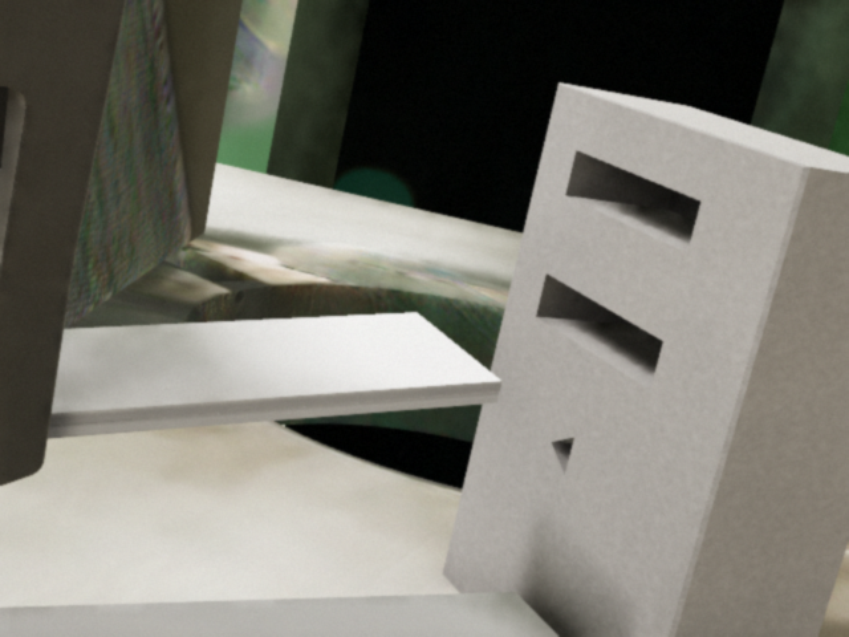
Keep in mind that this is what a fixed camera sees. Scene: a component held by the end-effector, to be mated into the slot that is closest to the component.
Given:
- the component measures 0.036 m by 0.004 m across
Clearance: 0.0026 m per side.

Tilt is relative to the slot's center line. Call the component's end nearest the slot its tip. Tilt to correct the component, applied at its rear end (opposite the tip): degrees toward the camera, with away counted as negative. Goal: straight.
3°

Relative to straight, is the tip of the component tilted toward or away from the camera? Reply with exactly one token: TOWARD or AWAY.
TOWARD

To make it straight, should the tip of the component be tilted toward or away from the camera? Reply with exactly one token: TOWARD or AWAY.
AWAY

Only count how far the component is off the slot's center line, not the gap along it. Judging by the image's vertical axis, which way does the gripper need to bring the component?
Up

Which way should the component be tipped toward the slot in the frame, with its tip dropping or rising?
dropping

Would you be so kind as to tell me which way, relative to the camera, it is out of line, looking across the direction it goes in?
Away from the camera

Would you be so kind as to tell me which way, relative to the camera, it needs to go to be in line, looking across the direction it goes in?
Toward the camera

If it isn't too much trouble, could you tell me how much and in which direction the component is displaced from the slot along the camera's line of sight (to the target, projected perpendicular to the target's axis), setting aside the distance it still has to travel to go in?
2.2 mm away from the camera
